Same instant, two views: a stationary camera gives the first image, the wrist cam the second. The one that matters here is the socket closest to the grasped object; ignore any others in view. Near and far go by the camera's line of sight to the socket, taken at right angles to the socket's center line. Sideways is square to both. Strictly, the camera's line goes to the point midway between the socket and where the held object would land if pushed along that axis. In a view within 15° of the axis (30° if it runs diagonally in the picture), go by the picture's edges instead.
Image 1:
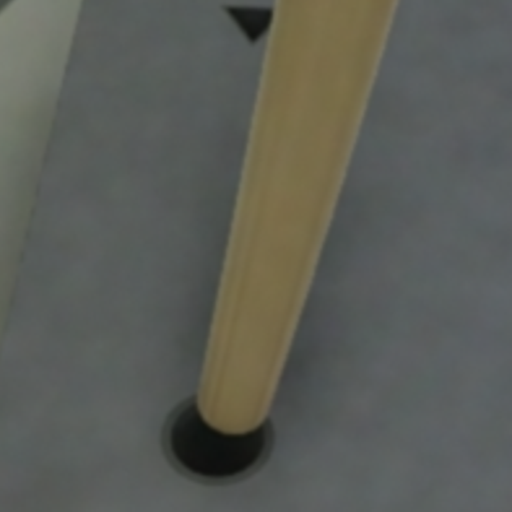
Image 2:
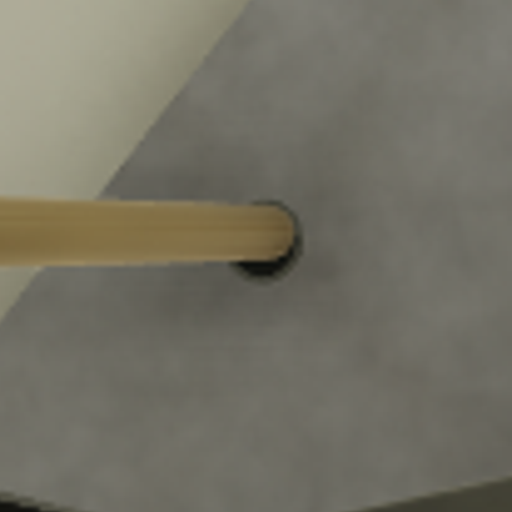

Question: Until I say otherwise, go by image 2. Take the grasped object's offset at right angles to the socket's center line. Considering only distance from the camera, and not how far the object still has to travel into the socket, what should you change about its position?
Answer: Move it farther from the camera
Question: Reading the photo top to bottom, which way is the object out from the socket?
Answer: Toward the top
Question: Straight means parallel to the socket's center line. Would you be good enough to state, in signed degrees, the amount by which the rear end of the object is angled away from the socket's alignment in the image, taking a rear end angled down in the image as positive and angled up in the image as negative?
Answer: +9°
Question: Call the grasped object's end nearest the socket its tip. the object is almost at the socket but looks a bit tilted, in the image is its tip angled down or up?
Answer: its tip is angled up.
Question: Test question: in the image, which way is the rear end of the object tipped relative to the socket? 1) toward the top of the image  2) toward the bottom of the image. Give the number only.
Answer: 2
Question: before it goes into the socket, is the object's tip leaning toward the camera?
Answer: no
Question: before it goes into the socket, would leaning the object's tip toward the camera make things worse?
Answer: no
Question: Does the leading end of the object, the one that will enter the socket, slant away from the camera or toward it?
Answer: away
